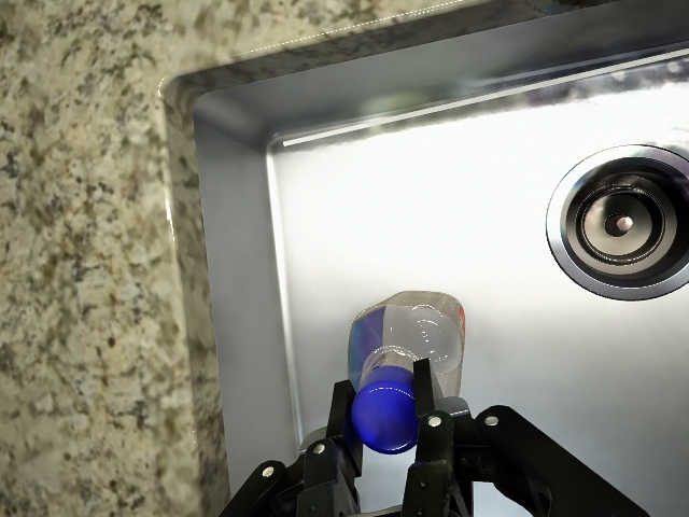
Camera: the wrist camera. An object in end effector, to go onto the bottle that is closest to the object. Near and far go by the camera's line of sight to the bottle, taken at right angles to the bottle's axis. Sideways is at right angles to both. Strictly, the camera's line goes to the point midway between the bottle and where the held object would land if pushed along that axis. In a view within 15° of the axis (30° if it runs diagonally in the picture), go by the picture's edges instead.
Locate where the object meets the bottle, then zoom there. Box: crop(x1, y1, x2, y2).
crop(320, 330, 450, 460)
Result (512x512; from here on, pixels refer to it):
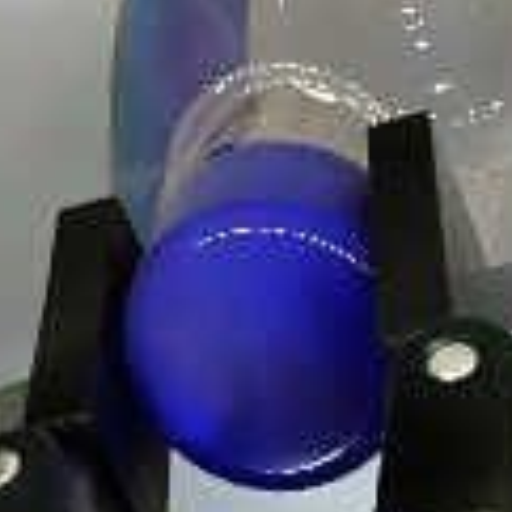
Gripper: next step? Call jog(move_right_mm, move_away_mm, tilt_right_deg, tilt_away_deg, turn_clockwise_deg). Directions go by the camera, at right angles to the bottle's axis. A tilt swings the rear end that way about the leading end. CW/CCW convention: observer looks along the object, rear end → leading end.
jog(-4.9, -0.4, -6, -1, 0)
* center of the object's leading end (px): x=285, y=276
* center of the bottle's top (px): x=260, y=231
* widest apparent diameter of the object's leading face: 284 px
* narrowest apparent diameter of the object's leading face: 263 px
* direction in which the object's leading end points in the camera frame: [0.18, -0.08, 0.98]
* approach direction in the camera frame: [0.26, -0.01, 0.97]
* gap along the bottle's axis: 6.8 mm
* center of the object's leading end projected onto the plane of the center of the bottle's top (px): x=294, y=258
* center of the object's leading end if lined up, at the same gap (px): x=250, y=248
